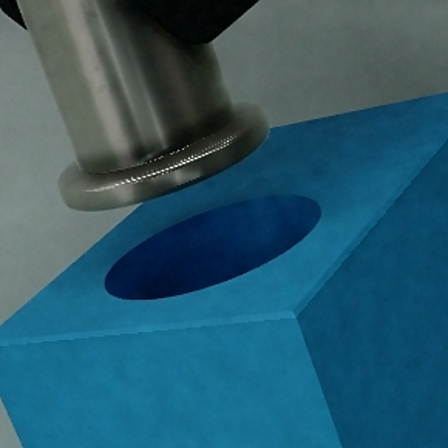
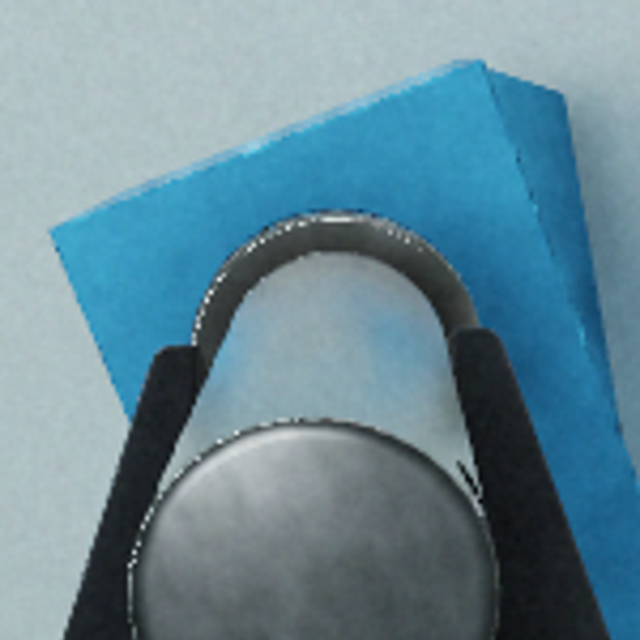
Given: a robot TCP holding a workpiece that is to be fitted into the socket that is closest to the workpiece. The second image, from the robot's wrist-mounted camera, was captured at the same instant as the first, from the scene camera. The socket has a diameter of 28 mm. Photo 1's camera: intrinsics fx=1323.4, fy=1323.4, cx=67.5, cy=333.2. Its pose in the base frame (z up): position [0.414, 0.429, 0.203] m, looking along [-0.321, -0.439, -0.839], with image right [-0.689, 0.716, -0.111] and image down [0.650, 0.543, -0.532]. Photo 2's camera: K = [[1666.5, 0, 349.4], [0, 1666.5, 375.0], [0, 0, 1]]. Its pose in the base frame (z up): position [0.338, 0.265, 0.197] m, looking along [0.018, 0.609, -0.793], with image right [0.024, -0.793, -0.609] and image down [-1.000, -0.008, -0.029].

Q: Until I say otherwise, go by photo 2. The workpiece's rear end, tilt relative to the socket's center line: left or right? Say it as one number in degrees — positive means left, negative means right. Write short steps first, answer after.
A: Leading end at [337, 354]
50 mm back along its center line: [321, 518]
If it were straight, that would be at [316, 498]
The difference has a component of 4.5 px right
At about 16.51 px/mm, that's 4.5 / 16.51 = 0.3 mm
Its rear end leans asin(0.3 / 50) = 0° that way
Answer: 0

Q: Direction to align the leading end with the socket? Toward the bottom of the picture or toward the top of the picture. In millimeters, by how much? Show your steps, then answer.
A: Leading end at [337, 354], socket at [336, 353]
Gap along the axis ≈ 11.3 mm
Pushed straight in, it lands at [339, 334]
Its miss has a component of 19.0 px toward the top of the picture
Scale that way ≈ 10.19 px/mm
Offset = 19.0 / 10.19 = 1.9 mm
Answer: down, 1.9 mm

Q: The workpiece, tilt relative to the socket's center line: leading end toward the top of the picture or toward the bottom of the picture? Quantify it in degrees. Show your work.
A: Leading end at [337, 354]
50 mm back along its center line: [321, 518]
If it were straight, that would be at [316, 498]
The difference has a component of 19.6 px toward the bottom of the picture
At about 15.98 px/mm, that's 19.6 / 15.98 = 1.2 mm
Its rear end leans asin(1.2 / 50) = 1° that way, so its leading end points toward the top of the picture
Answer: up, 1 deg

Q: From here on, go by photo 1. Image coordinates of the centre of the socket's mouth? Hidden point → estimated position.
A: [210, 245]

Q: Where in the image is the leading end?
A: [166, 167]

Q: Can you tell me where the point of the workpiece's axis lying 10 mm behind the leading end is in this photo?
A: [138, 89]

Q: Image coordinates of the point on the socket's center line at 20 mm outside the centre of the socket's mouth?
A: [154, 94]

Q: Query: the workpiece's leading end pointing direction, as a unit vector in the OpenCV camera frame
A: [0.35, 0.88, 0.32]

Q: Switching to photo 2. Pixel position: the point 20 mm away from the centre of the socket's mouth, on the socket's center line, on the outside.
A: [331, 394]

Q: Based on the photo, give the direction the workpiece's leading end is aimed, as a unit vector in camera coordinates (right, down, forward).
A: [0.01, -0.21, 0.98]

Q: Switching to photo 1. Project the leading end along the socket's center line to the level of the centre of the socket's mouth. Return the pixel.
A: [198, 252]

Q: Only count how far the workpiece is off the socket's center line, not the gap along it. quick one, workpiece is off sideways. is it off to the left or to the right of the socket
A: to the left

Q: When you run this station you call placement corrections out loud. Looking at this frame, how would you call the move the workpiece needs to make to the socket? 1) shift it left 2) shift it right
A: 2

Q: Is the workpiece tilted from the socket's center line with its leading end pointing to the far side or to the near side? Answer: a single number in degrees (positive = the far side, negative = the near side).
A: -1
